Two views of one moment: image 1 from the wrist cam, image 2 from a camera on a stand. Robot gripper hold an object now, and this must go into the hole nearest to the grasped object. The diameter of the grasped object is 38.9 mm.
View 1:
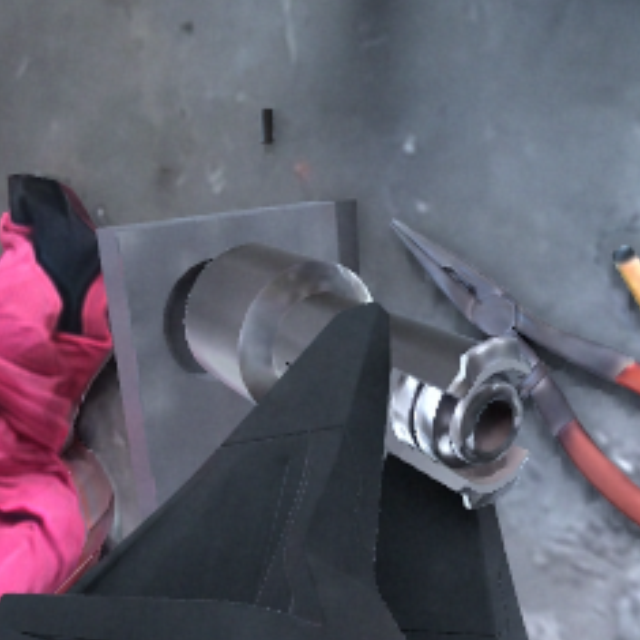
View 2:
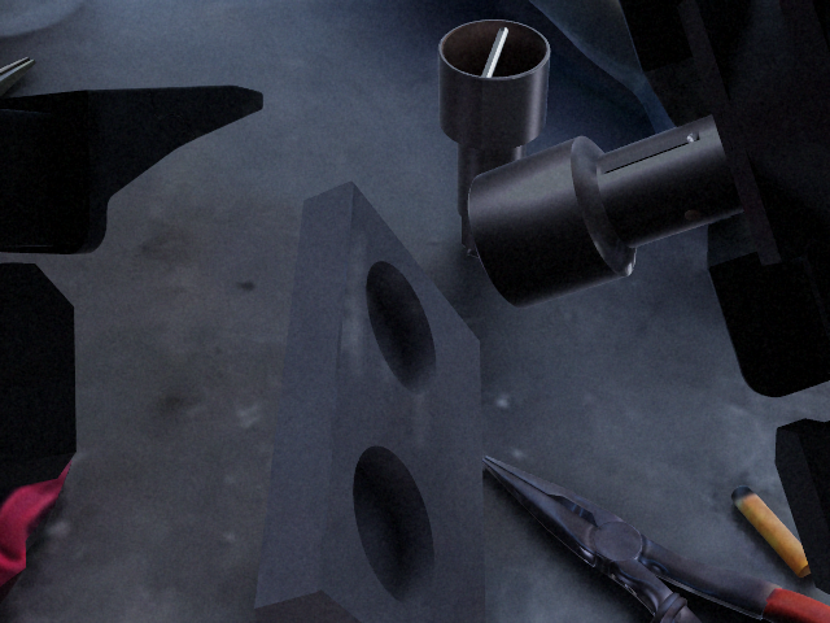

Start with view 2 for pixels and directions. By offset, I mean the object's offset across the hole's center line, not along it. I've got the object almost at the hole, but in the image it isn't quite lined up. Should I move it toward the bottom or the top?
bottom

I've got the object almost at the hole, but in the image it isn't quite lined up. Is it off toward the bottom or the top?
top

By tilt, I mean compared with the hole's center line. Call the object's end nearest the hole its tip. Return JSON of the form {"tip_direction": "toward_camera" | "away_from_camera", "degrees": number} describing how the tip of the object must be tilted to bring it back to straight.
{"tip_direction": "toward_camera", "degrees": 6}

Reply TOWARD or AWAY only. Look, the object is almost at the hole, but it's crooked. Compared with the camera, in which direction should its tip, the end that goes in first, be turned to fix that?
TOWARD

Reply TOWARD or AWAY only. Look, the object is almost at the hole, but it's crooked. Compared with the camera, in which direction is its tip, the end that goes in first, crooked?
AWAY
